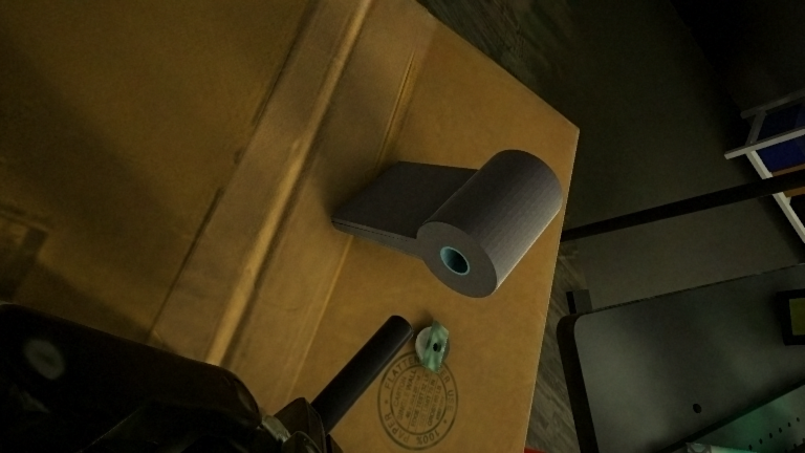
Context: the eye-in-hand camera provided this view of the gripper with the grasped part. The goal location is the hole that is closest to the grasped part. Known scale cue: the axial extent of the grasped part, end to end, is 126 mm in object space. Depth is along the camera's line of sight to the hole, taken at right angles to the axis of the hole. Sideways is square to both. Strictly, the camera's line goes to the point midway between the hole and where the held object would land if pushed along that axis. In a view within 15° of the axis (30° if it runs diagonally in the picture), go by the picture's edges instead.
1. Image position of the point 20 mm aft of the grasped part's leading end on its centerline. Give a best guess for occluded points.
(368, 364)
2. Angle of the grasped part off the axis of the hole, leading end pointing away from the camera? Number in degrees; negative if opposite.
1
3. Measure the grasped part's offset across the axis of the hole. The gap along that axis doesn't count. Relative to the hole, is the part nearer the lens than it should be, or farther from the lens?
Nearer
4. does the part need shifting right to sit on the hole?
no
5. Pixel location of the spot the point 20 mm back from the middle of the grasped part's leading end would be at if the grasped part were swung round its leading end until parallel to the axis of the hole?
(367, 364)
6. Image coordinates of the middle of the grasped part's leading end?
(403, 323)
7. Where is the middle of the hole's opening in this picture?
(454, 261)
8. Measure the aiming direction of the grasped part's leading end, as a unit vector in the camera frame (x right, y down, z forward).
[0.61, -0.58, 0.55]
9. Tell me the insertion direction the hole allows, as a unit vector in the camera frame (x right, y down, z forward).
[0.62, -0.58, 0.53]
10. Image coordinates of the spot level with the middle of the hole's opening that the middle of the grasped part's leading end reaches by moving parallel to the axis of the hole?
(461, 260)
